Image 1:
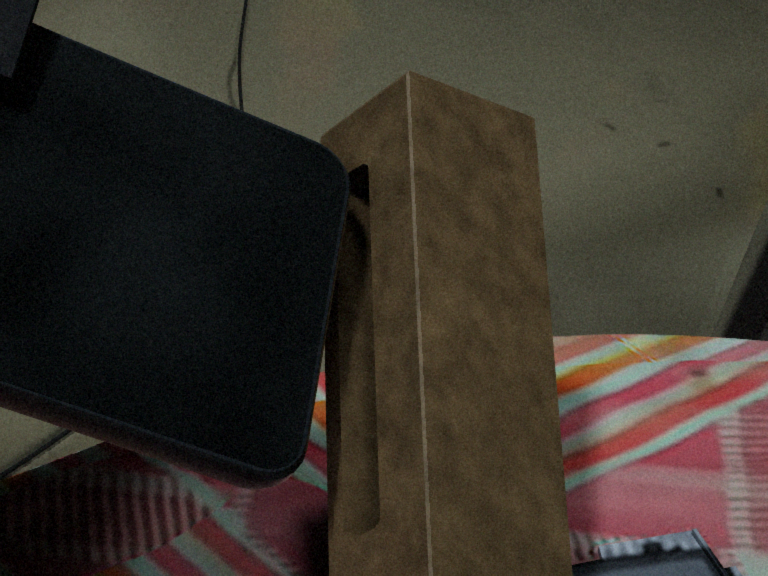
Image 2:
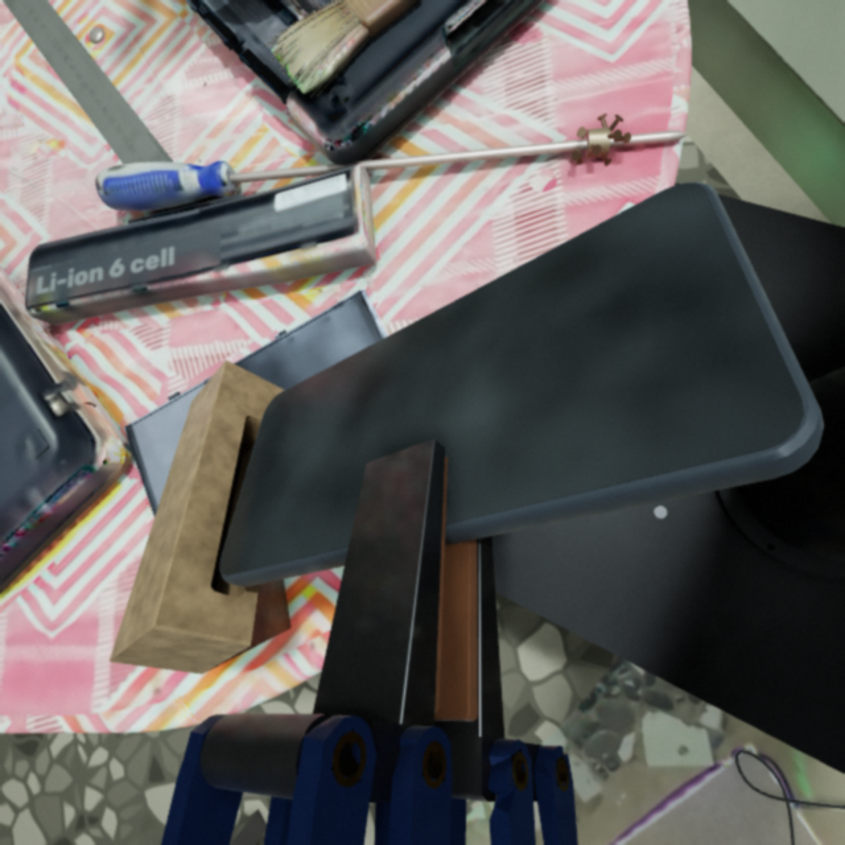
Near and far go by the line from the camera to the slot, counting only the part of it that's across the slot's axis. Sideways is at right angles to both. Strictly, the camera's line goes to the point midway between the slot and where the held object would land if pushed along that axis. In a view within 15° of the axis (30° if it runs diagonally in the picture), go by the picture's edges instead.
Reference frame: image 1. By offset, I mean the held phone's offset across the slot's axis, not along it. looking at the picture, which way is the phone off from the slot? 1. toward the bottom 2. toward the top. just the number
2
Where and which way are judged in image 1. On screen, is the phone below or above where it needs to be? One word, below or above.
above
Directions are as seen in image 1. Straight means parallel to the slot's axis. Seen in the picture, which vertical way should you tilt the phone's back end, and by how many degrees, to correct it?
Down, 6°
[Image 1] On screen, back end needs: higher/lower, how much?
Lower, 6°
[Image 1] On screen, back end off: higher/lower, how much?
Higher, 6°
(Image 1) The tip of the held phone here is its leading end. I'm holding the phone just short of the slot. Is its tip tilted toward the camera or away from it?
Toward the camera.
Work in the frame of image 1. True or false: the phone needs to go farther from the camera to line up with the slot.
True
